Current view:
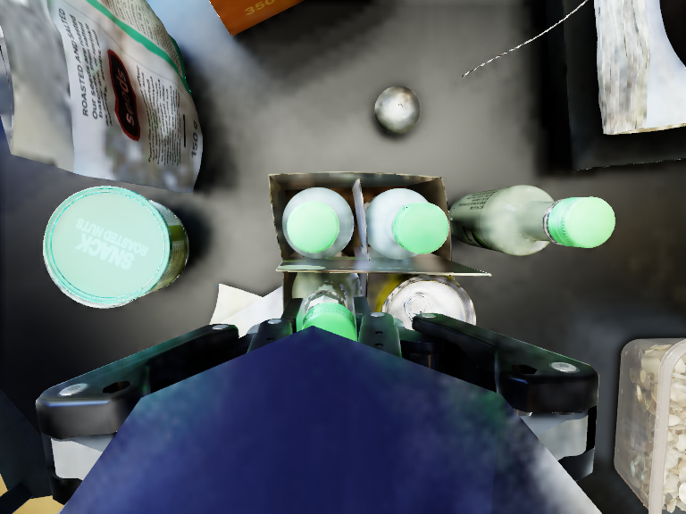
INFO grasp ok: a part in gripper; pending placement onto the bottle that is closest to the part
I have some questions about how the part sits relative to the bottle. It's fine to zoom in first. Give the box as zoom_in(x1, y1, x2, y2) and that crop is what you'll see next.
zoom_in(270, 260, 380, 370)
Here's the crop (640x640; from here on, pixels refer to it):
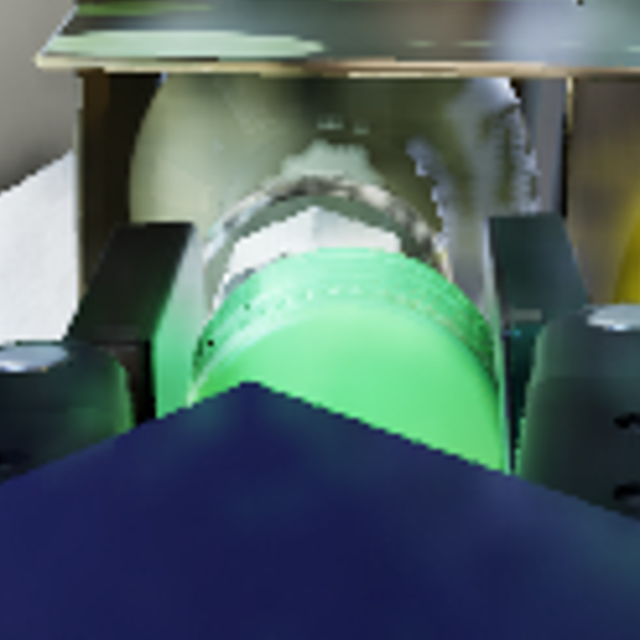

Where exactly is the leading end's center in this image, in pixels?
[347, 397]

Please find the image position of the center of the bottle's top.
[315, 355]

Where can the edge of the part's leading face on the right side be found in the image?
[505, 409]

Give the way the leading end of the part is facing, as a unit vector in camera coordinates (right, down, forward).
[-0.03, -0.11, 0.99]

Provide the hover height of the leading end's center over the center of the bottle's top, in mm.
13 mm

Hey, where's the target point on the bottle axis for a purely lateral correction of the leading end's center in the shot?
[310, 399]

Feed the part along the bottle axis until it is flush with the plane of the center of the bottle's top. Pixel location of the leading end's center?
[350, 353]

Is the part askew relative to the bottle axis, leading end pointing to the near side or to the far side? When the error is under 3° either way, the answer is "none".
none

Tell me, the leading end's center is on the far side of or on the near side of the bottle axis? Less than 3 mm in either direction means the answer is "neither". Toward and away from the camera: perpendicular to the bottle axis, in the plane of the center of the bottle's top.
neither
